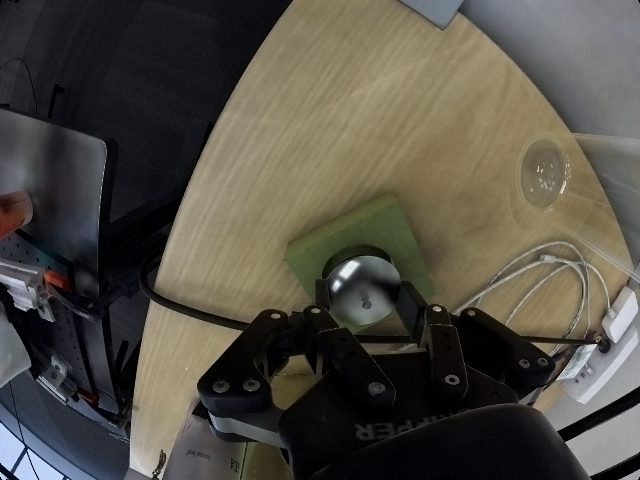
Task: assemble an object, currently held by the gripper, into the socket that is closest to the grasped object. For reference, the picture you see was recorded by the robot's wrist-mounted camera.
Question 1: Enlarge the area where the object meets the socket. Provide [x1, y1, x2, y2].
[270, 170, 430, 330]
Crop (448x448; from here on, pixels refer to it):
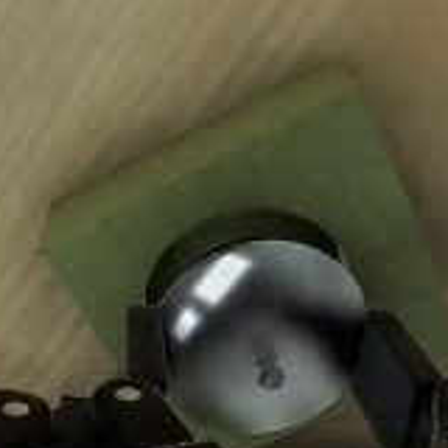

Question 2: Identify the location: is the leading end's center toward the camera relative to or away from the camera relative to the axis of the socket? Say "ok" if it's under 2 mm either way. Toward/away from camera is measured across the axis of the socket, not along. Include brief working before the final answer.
Leading end at (255, 327), socket at (249, 306)
Gap along the axis ≈ 18.3 mm
Pushed straight in, it lands at (245, 290)
Its miss has a component of 16.3 px toward the camera
Scale that way ≈ 3.37 px/mm
Offset = 16.3 / 3.37 = 4.8 mm
=> Toward

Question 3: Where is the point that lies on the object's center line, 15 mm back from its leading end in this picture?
(266, 361)

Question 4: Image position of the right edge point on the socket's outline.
(352, 276)

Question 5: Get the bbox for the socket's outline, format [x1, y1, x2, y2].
[143, 207, 353, 392]

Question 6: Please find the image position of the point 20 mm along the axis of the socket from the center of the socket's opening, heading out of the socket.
(261, 347)

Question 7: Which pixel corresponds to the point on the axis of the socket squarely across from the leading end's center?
(260, 344)
